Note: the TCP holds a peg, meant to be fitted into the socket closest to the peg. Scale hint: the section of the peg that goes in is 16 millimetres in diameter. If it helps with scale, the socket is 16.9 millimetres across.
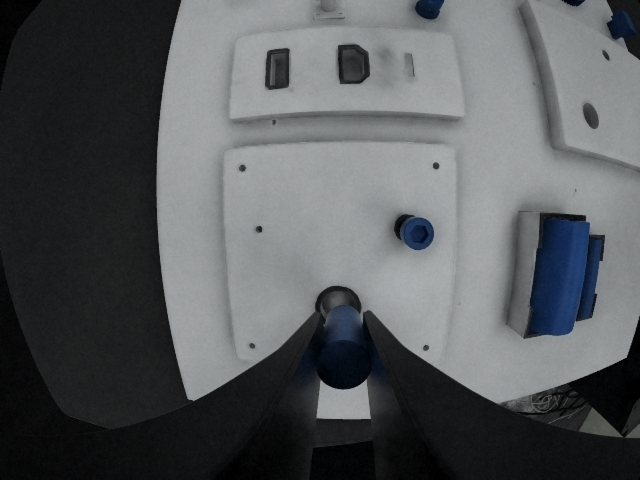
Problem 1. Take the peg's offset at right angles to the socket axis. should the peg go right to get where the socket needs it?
no
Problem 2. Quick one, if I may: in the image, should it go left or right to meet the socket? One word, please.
left
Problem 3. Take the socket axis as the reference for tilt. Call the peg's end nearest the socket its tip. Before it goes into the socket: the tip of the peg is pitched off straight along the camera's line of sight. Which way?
Away from the lens
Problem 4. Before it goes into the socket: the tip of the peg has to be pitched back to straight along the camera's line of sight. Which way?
Toward the lens
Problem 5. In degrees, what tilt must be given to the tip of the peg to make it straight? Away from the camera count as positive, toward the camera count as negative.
-9°
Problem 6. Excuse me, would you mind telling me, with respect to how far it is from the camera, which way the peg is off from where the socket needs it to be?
Too far from the camera
